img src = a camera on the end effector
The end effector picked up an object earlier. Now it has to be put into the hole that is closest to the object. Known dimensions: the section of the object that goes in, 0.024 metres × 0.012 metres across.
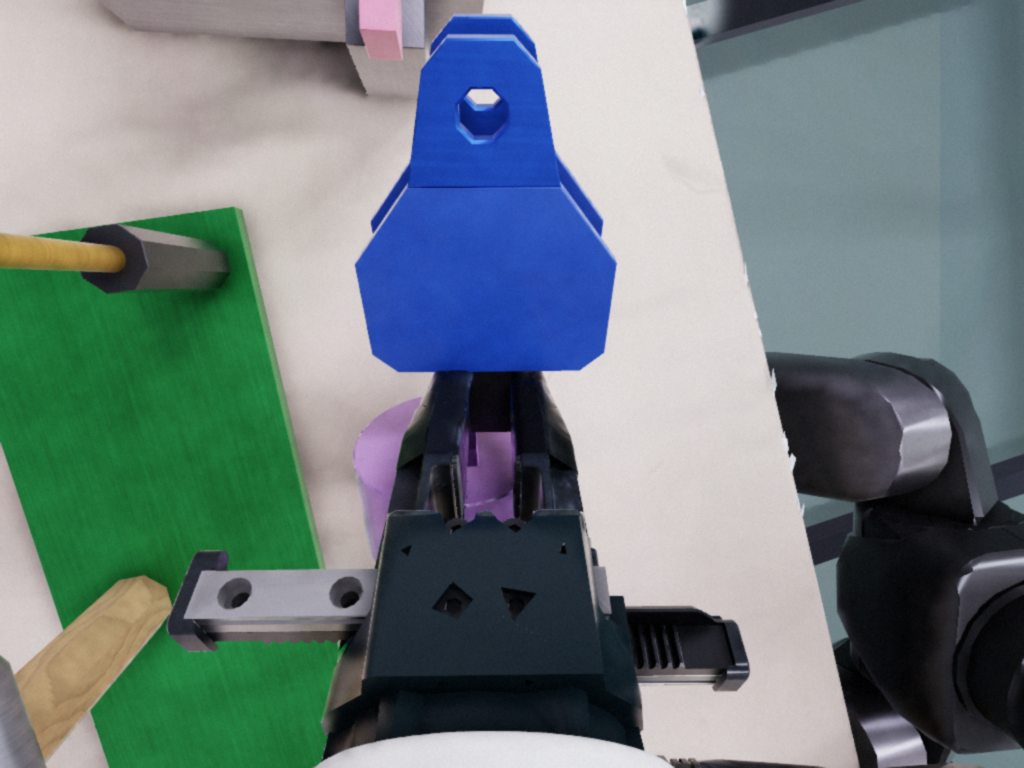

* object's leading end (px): [491, 404]
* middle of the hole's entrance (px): [452, 440]
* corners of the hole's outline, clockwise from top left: [429, 418], [475, 415], [479, 466], [427, 469]
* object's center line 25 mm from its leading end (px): [489, 339]
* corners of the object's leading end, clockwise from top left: [472, 379], [509, 379], [511, 432], [470, 432]
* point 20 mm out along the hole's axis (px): [449, 386]
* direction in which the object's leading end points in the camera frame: [-0.01, 0.75, 0.66]
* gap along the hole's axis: 12.8 mm
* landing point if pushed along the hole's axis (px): [491, 438]
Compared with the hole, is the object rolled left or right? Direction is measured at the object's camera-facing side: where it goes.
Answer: left
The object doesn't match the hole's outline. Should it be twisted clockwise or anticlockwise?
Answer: anticlockwise
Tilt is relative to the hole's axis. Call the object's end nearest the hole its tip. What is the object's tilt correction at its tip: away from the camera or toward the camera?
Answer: The tip needs 11° toward the camera.
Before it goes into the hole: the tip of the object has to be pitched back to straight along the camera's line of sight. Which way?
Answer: Toward the lens
